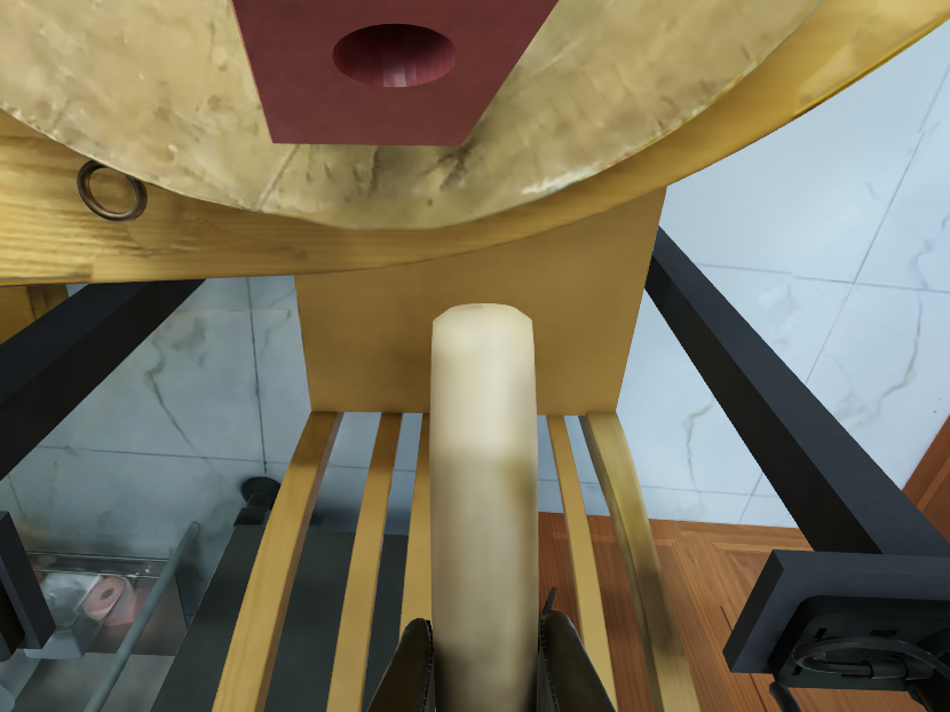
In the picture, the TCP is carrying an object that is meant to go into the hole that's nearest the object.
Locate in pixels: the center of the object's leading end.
[482, 307]
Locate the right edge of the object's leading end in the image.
[527, 306]
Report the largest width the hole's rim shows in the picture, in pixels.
125 px
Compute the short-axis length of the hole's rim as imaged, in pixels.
63 px
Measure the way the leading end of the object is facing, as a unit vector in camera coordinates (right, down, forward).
[-0.01, -0.99, -0.17]
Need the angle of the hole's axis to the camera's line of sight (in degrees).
62°
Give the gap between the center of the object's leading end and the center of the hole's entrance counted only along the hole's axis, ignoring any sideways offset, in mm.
34.6 mm
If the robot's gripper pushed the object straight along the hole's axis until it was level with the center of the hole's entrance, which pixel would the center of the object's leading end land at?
[461, 61]
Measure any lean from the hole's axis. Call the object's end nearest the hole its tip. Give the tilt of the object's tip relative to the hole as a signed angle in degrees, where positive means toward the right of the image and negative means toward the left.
+3°
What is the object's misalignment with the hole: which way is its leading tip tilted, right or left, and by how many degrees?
Right, 3 degrees
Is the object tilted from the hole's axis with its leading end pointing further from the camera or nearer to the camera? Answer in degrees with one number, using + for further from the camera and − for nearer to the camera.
-14
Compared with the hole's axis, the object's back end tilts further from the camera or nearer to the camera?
Further
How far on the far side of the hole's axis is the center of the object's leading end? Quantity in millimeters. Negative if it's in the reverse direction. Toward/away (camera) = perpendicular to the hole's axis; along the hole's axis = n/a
1.7
